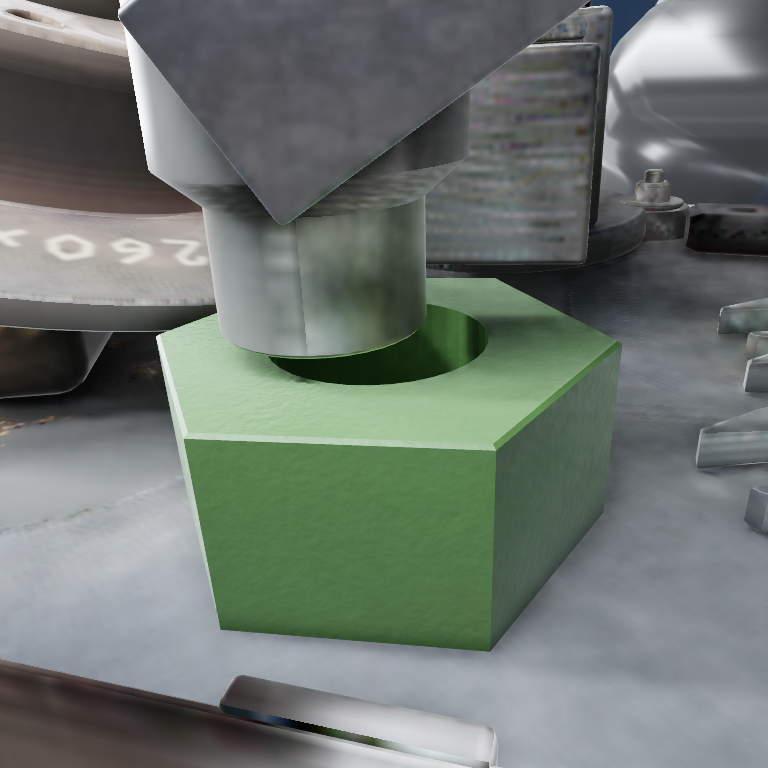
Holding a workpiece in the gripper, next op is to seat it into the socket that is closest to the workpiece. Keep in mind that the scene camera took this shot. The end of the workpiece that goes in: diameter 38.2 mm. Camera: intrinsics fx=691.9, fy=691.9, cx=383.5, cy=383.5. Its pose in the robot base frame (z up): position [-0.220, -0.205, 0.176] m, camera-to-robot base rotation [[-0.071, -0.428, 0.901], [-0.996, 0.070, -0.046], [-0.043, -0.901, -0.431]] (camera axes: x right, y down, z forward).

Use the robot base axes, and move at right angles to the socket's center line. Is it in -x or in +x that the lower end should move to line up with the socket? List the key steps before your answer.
Move right ≈ 9.8 mm, along [0.00, -1.00, 0.00]
Move away from the camera ≈ 2.7 mm, along [1.00, 0.00, 0.00]
x: 9.8 × 0.0 + 2.7 × 1.0 = 2.7 mm
=> +x
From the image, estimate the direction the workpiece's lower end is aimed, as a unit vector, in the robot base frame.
[-0.02, 0.01, -1.00]
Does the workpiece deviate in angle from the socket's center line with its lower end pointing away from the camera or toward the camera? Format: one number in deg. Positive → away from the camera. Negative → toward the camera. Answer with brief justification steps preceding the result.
Lower end at (324, 321)
20 mm back along its center line: (316, 213)
If it were straight, that would be at (315, 214)
The difference has a component of 0.5 px away from the camera
At about 1.19 px/mm, that's 0.5 / 1.19 = 0.4 mm
Its back end leans asin(0.4 / 20) = 1° that way, so its lower end points toward the camera
=> -1
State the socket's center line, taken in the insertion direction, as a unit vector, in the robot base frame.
[0.00, 0.00, -1.00]
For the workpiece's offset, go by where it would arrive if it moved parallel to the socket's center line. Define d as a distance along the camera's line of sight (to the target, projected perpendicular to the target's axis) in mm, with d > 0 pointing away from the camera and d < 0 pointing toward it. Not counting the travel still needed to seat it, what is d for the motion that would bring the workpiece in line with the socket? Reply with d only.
2.7
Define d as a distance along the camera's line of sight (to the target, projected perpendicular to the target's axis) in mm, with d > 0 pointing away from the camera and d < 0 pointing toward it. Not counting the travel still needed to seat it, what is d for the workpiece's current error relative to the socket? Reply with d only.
-2.7
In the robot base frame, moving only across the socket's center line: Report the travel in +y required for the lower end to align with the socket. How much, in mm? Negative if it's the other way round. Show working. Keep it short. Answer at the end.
Move right ≈ 9.8 mm, along [0.00, -1.00, 0.00]
Move away from the camera ≈ 2.7 mm, along [1.00, 0.00, 0.00]
y: 9.8 × -1.0 + 2.7 × 0.0 = -9.8 mm
=> -9.8
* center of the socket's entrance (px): (377, 337)
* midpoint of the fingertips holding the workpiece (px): (237, 106)
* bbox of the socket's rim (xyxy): [266, 301, 488, 384]
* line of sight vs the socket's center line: 68°
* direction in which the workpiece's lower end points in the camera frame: [0.04, 0.91, 0.41]
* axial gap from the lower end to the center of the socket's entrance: 4.9 mm
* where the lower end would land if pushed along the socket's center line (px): (326, 346)
